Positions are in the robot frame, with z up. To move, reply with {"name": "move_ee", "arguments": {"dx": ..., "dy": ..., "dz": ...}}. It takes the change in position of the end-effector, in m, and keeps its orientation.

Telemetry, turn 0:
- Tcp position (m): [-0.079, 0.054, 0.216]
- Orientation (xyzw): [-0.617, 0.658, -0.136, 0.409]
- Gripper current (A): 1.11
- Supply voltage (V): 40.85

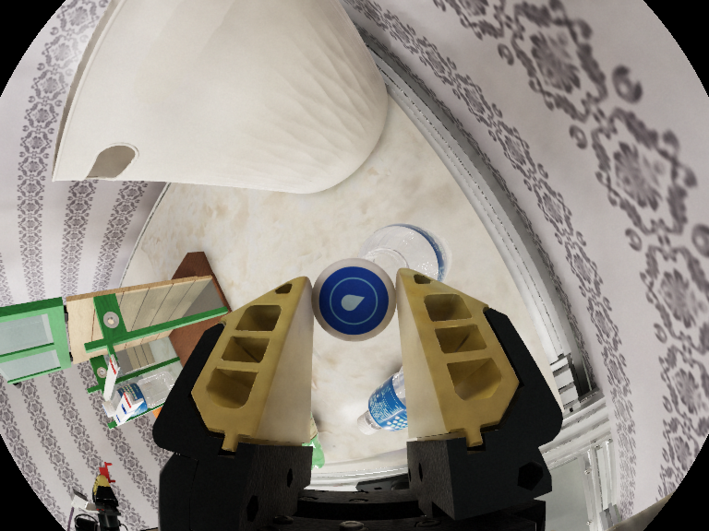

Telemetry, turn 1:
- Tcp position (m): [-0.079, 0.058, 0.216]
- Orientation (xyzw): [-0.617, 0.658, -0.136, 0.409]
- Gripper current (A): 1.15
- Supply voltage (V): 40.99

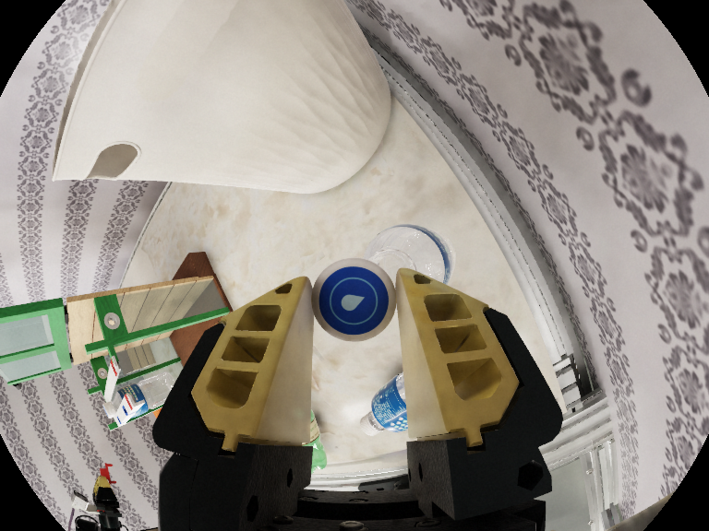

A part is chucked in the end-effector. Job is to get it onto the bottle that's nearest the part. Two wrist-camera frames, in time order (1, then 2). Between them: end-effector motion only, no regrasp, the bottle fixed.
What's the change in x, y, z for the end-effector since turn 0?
[0.000, 0.004, 0.000]
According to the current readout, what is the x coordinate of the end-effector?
-0.079 m
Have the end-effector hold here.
{"name": "move_ee", "arguments": {"dx": 0.000, "dy": 0.000, "dz": 0.000}}
